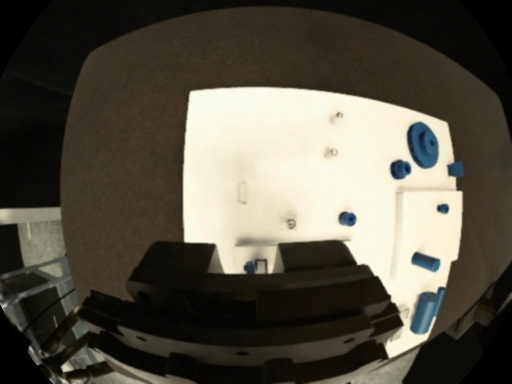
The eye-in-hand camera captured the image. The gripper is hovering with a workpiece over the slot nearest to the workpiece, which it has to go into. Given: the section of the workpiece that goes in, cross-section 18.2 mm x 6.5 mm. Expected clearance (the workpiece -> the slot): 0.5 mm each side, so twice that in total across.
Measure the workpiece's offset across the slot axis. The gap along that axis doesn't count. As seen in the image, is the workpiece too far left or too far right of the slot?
Too far left
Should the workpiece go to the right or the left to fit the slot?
It should go to the right.
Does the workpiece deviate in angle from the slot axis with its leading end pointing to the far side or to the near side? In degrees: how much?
Unclear from this view: probably between 16.0° to the near side and 17.0° to the far side. A closer look or another angle would help.
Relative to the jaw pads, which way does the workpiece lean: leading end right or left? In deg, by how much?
Unclear from this view: probably between 5.0° left and 24.0° right. I'd look again from closer, or from another side.
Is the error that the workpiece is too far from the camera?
No
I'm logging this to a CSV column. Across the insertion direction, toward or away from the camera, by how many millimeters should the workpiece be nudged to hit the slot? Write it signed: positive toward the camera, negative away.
-2.5
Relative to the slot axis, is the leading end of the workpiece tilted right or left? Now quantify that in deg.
Hard to tell from this view: probably between 19.0° left and 11.0° right. A closer look or another angle would help.
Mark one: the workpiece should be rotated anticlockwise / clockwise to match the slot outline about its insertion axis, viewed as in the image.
clockwise
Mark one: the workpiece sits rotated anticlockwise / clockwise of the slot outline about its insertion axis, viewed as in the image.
anticlockwise
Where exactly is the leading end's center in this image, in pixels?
(251, 270)
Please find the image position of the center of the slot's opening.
(261, 270)
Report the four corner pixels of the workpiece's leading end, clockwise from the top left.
(245, 261), (252, 260), (256, 278), (249, 279)
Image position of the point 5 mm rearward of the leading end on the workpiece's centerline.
(251, 272)
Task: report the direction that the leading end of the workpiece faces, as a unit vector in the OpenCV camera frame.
[-0.03, -0.03, 1.00]
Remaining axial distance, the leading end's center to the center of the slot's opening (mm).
Can't tell exactly at this size: roughly 0 to 9 mm. A closer look would help.
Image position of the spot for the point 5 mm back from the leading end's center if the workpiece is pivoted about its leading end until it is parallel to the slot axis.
(251, 272)
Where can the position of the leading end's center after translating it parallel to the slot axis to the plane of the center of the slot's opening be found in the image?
(251, 268)
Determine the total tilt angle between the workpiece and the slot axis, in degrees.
4.0
